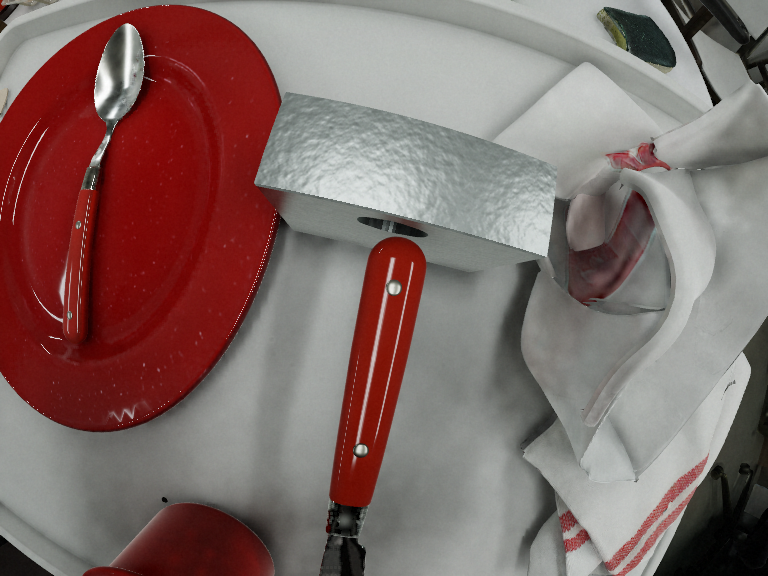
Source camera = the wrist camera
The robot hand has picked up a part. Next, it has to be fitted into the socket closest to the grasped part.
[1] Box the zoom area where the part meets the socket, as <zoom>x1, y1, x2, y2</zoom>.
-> <zoom>260, 200, 570, 510</zoom>
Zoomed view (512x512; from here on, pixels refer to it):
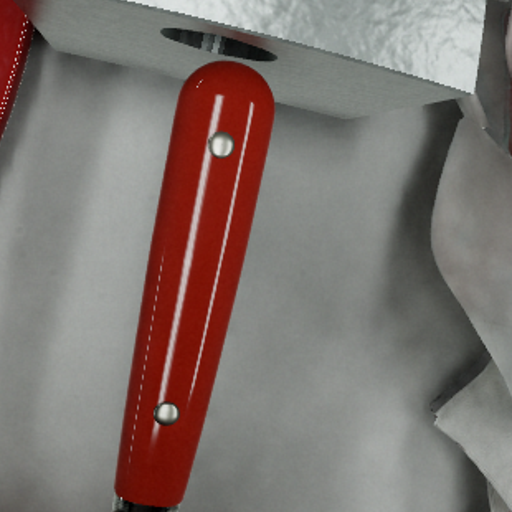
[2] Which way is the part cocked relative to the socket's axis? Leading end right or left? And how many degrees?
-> 1° left
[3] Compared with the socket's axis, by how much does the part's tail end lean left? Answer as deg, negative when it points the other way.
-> -1
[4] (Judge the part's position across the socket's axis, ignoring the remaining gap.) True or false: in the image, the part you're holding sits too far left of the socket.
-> False
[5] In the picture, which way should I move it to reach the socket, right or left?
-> left
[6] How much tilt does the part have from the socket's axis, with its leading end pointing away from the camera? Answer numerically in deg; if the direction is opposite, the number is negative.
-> 4
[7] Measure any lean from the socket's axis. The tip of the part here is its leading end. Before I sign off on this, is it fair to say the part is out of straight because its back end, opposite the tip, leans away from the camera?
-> No
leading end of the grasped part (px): (235, 62)
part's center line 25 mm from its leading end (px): (209, 190)
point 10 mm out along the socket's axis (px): (207, 95)
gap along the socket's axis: 2.5 mm
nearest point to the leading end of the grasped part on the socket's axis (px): (215, 57)
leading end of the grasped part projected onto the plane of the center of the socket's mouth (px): (238, 49)
